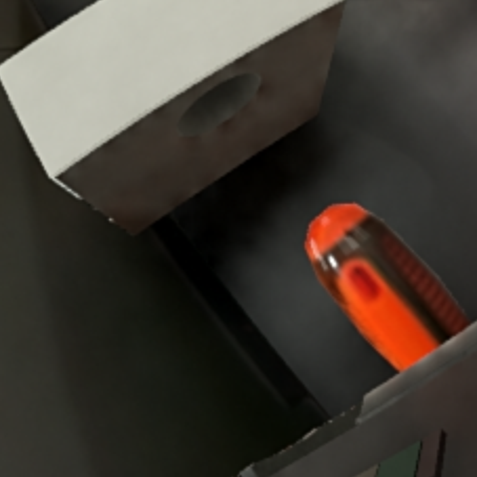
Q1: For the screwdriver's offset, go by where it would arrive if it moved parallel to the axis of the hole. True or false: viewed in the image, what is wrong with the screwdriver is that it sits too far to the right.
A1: True

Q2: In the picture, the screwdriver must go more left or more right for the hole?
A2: More left

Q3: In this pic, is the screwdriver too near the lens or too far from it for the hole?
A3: Too far

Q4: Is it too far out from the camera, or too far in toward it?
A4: Too far out from the camera, 4.0 mm.

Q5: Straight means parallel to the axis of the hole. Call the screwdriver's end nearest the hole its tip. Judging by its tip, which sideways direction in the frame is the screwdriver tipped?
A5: Left

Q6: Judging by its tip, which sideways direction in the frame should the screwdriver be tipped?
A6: Right

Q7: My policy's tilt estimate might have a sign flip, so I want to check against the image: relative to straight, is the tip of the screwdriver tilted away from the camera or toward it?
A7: The tip is tilted toward the camera.
